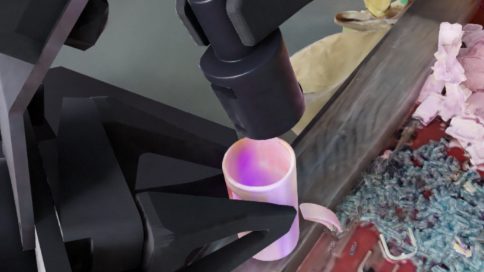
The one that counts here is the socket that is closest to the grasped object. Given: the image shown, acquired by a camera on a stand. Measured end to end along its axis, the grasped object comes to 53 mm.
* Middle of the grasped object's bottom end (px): (269, 111)
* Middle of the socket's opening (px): (258, 160)
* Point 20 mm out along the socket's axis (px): (254, 126)
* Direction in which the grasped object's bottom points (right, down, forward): [0.26, 0.55, 0.79]
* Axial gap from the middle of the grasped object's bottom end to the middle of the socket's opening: 32.6 mm
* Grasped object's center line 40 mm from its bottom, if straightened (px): (259, 10)
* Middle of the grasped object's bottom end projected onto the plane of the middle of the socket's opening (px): (275, 169)
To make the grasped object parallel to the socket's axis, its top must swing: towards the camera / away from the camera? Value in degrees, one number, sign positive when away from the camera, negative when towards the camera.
3
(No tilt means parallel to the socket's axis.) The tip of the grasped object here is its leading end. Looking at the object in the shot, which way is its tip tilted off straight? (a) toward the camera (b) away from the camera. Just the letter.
b
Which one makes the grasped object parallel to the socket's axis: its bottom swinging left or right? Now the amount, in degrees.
Left, 14°
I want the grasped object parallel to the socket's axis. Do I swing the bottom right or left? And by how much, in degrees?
Left, 14°
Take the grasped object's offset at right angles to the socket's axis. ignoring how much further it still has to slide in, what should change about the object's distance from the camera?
make it farther
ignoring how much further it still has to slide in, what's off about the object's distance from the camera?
it's too close
